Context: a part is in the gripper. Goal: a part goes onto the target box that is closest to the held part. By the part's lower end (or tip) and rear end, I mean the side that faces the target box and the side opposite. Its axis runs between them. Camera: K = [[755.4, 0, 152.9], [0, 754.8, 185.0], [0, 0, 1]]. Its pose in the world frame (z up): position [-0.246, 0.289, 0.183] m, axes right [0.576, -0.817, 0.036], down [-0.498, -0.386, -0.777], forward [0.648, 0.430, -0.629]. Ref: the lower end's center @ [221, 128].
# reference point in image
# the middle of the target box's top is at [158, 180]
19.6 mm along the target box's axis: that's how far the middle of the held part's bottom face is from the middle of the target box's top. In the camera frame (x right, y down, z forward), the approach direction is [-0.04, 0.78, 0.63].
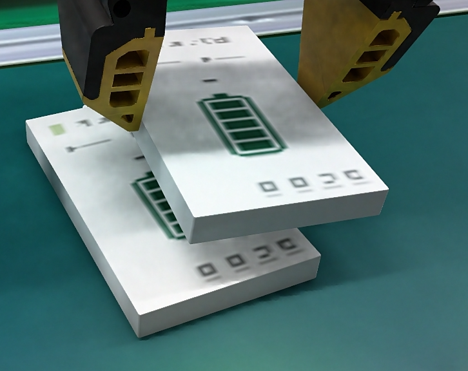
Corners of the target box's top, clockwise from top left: [23, 119], [172, 87], [323, 255], [138, 316]
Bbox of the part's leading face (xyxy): [93, 48, 380, 245]
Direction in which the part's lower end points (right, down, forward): [-0.10, 0.78, 0.62]
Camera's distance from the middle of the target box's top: 32.5 cm
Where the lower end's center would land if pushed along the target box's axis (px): [217, 164]
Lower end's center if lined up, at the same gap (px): [160, 143]
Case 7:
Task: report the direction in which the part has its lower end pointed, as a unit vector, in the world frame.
[-0.04, 0.04, -1.00]
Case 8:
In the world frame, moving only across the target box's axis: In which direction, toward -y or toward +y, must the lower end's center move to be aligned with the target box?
+y
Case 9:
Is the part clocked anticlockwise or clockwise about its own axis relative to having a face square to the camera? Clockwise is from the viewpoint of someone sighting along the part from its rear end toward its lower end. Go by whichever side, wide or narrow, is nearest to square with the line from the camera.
Anticlockwise
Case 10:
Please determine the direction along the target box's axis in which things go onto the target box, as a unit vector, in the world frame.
[0.00, 0.00, -1.00]
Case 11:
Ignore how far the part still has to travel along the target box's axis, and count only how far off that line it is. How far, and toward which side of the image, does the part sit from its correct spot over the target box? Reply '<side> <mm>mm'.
right 24.8mm
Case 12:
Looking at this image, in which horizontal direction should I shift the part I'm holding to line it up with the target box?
To the left.
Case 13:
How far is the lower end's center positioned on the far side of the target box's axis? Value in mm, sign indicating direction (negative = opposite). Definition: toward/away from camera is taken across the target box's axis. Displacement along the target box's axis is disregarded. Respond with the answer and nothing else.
14.7
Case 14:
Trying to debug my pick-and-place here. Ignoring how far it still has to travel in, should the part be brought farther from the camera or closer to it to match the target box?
Closer
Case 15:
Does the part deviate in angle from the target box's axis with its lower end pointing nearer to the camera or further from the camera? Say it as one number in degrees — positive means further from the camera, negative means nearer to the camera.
-1
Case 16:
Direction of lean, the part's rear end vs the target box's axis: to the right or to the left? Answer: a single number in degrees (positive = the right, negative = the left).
3
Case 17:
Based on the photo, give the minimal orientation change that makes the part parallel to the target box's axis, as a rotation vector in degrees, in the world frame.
[-3, -2, 0]
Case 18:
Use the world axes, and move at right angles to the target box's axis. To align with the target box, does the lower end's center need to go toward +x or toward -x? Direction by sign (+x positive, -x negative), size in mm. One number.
-25.2
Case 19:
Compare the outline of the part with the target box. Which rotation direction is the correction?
Counterclockwise
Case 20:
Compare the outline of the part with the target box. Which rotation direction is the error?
Clockwise
